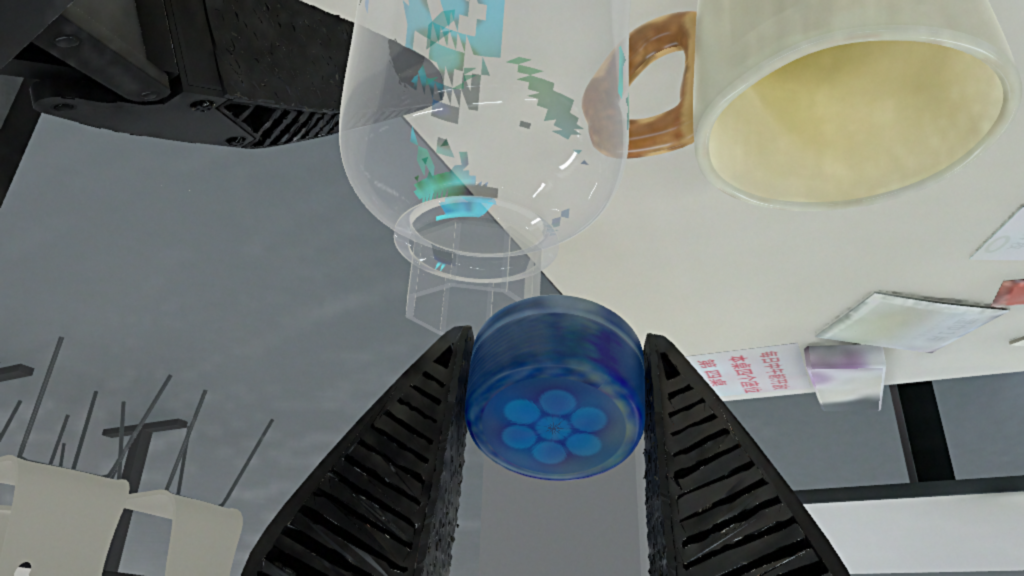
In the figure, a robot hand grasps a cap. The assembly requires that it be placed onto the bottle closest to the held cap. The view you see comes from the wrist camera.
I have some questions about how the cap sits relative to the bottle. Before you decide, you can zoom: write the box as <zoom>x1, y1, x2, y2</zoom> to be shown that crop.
<zoom>280, 96, 760, 576</zoom>
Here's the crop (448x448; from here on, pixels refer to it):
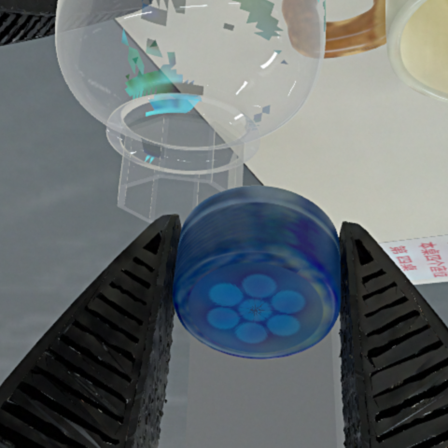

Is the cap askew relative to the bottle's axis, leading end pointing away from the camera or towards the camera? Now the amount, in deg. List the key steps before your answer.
If it were straight, the cap would be seen about 69° from end-on
It's seen about 44° from end-on
Its rear end leans 69 - 44 = 25° towards the camera, so its leading end points away from the camera
Final answer: 25 deg away

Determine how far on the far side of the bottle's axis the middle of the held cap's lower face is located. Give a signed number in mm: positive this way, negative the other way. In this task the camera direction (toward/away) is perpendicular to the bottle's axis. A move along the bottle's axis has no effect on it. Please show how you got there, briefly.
Leading end at [258, 245], bottle at [178, 203]
Gap along the axis ≈ 7.6 mm
Pushed straight on, it lands at [259, 210]
Its miss has a component of 2.7 px away from the camera
Scale that way ≈ 2.05 px/mm
Offset = 2.7 / 2.05 = 1.3 mm
Final answer: 1.3

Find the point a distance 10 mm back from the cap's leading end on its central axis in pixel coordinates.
[256, 283]

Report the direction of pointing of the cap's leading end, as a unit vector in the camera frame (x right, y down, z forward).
[0.09, -0.62, 0.78]
